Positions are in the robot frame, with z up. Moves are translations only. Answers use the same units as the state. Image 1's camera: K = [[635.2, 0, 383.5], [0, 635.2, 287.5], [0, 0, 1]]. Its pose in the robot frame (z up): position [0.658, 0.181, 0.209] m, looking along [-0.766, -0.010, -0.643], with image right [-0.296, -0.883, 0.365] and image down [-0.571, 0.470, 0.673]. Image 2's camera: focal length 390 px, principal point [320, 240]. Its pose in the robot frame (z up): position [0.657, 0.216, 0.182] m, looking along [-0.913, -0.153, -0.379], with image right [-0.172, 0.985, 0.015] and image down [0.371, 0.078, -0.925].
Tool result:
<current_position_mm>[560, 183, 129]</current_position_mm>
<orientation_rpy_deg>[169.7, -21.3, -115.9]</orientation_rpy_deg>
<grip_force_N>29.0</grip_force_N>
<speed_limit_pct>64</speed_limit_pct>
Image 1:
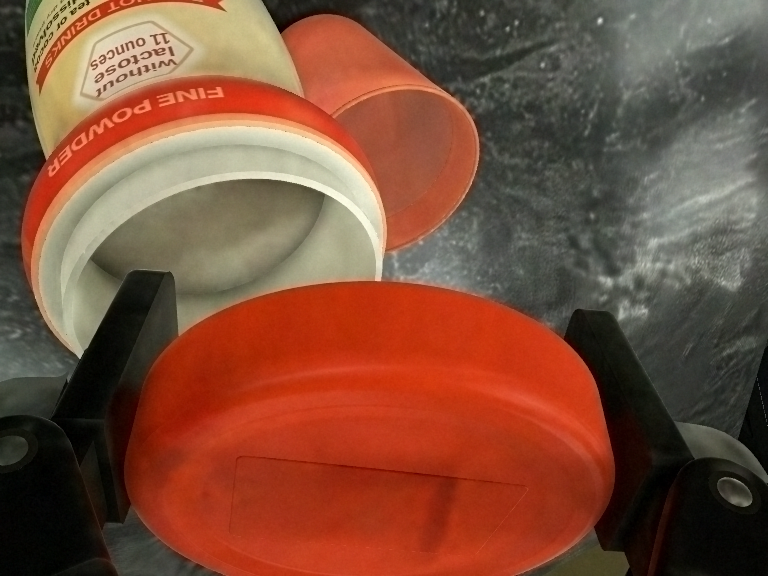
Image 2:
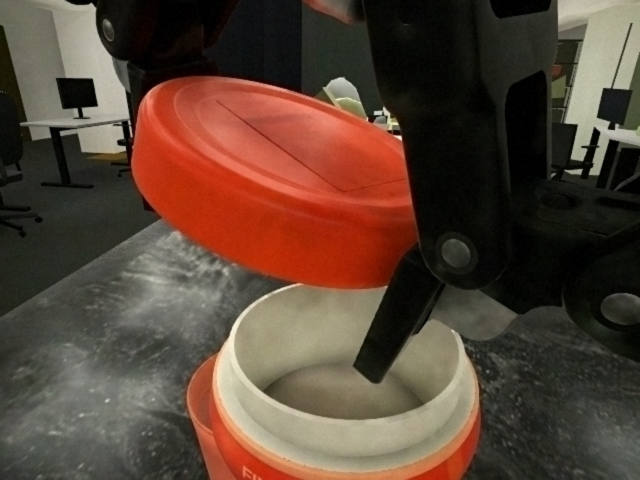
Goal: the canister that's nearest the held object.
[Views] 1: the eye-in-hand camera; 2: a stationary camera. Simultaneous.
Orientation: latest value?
[169.7, -21.3, -115.9]
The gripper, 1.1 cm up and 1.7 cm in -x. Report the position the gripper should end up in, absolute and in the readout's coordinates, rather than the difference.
[543, 183, 140]
